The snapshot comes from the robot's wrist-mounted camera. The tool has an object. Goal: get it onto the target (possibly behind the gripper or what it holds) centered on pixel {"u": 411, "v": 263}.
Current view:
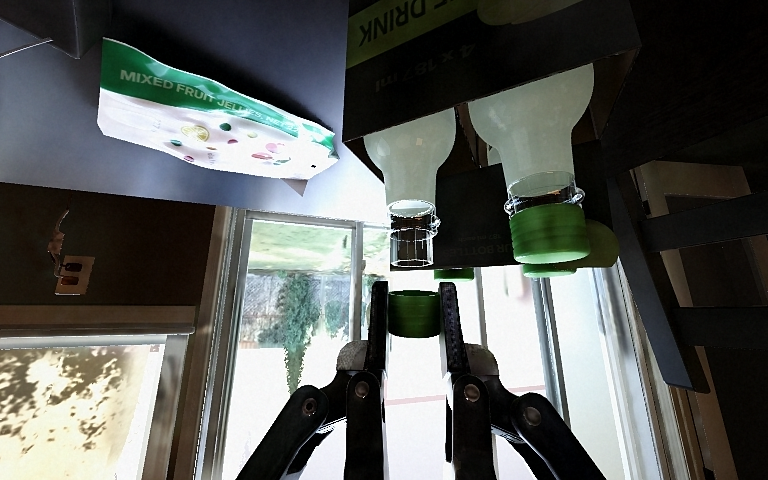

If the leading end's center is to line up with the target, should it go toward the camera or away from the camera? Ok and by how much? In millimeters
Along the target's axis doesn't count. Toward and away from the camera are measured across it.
Hard to tell from this view: probably between 5.0 mm toward and 7.0 mm away. A closer look or another angle would help.
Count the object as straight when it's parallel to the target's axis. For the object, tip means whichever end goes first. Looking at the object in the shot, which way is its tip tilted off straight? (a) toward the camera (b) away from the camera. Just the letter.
a
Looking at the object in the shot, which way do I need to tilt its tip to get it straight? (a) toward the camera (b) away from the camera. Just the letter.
b
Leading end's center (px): (413, 292)
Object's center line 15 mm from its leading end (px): (414, 325)
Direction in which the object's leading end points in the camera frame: [0.00, -1.00, 0.06]
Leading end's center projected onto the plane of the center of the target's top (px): (413, 263)
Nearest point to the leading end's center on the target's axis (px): (412, 292)
